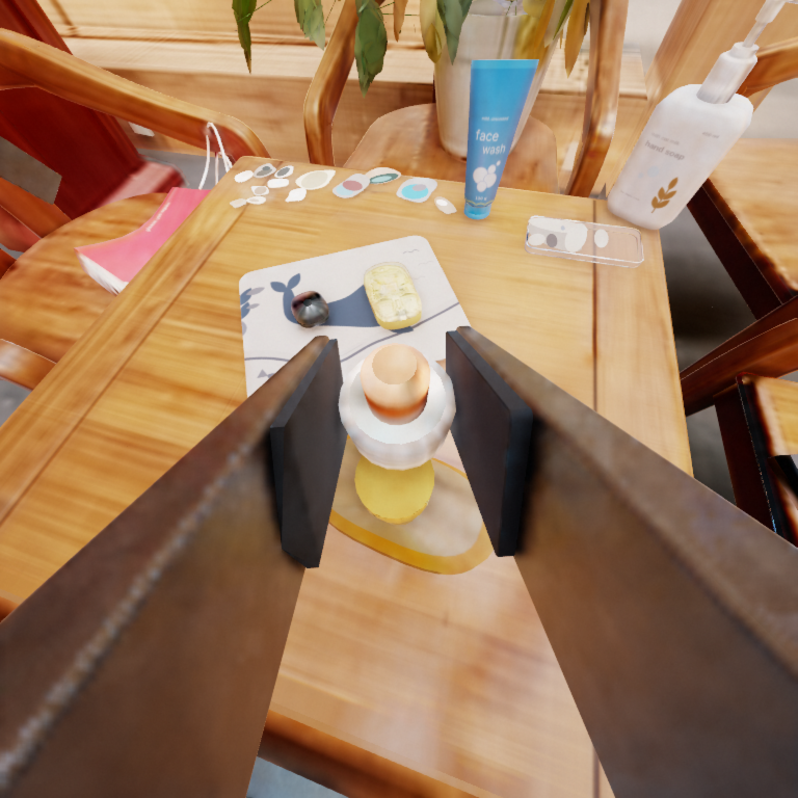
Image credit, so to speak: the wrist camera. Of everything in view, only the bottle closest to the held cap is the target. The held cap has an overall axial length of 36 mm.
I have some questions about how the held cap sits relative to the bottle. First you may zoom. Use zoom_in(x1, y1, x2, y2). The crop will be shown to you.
zoom_in(260, 260, 550, 550)
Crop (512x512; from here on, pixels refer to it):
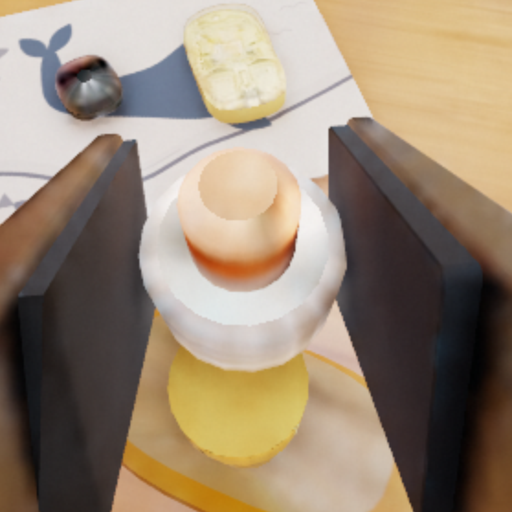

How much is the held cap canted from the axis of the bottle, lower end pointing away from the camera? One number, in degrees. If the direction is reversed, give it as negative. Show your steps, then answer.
If it were straight, the held cap would be seen about 23° from end-on
It's seen about 19° from end-on
Its rear end leans 23 - 19 = 4° nearer to the camera, so its lower end points further from the camera
Answer: +4

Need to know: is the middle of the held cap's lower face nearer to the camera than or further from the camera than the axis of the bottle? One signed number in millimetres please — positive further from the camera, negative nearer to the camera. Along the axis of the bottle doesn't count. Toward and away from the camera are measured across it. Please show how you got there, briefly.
Lower end at [245, 283], bottle at [238, 382]
Gap along the axis ≈ 7.5 mm
Pushed straight on, it lands at [247, 299]
Its miss has a component of 81.0 px further from the camera
Scale that way ≈ 5.28 px/mm
Offset = 81.0 / 5.28 = 15.3 mm
Answer: +15.3

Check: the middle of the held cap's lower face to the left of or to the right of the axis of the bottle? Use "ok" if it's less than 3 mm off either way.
right
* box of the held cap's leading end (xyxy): [158, 205, 332, 371]
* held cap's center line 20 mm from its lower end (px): [242, 239]
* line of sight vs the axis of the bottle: 13 degrees
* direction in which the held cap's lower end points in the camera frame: [0.02, 0.38, 0.92]
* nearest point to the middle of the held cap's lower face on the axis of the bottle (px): [235, 372]
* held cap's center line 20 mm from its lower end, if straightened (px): [240, 230]
